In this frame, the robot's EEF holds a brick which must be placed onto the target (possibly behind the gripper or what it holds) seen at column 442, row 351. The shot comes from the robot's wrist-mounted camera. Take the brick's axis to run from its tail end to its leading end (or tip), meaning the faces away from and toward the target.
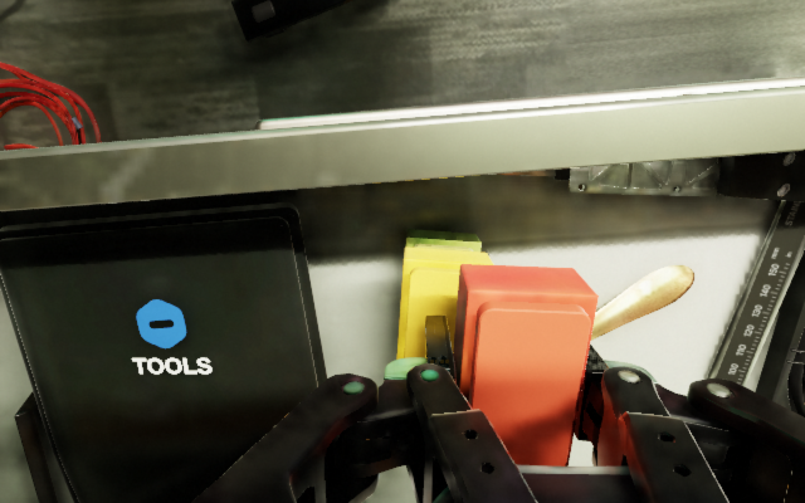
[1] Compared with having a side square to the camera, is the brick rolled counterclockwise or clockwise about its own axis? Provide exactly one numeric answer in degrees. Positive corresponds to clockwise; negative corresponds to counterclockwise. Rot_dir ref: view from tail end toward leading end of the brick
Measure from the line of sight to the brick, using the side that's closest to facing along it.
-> 22
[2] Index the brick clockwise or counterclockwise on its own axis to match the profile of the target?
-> clockwise
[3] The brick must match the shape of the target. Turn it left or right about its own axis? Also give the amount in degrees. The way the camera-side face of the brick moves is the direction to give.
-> right, 2°
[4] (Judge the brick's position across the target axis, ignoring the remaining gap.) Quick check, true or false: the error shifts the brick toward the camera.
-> True
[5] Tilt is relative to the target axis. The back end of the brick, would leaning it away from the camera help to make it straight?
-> No
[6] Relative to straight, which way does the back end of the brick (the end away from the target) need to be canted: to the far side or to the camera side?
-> Camera side
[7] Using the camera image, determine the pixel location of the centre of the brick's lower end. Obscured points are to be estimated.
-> [505, 364]
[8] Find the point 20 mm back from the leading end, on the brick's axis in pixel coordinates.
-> [519, 406]
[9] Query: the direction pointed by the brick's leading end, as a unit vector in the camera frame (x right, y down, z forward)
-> [0.02, -0.33, 0.95]
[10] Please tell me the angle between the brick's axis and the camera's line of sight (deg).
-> 33°
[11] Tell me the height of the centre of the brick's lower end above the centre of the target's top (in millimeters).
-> 25.1 mm
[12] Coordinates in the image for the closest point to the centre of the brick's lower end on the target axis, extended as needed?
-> [445, 386]
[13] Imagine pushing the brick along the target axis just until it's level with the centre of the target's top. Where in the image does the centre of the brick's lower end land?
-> [493, 332]
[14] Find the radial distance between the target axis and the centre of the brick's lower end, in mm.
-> 19.2 mm
